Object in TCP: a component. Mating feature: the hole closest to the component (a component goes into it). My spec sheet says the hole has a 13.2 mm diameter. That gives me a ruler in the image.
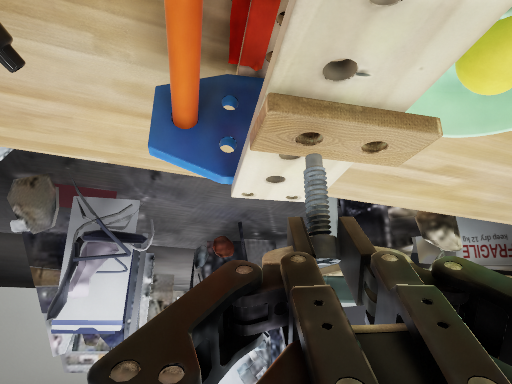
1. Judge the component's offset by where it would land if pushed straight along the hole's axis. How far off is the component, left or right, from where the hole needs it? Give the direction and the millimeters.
1.7 mm right
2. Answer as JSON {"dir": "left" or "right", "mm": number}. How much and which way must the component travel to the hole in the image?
{"dir": "left", "mm": 1.7}
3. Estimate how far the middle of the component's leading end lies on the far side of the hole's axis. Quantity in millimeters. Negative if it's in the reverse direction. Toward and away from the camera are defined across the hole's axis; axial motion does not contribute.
1.3
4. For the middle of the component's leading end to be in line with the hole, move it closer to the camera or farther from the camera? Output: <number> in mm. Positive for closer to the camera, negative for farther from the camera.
1.3
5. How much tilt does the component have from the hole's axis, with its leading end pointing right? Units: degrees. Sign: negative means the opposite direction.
-1
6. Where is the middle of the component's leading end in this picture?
[313, 156]
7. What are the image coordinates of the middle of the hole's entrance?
[309, 139]
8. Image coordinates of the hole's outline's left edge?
[296, 140]
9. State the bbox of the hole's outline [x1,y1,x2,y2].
[295, 132, 322, 145]
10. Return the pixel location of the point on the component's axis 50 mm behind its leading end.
[321, 257]
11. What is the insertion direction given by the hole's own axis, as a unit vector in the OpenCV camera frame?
[0.01, -0.94, 0.35]
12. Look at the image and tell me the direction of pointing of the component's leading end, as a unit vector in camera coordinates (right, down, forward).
[-0.01, -0.94, 0.35]
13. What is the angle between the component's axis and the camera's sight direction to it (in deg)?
64°
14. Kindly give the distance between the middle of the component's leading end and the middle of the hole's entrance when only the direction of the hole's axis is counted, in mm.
9.0 mm
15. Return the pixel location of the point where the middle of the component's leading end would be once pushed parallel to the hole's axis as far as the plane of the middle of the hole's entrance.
[312, 140]
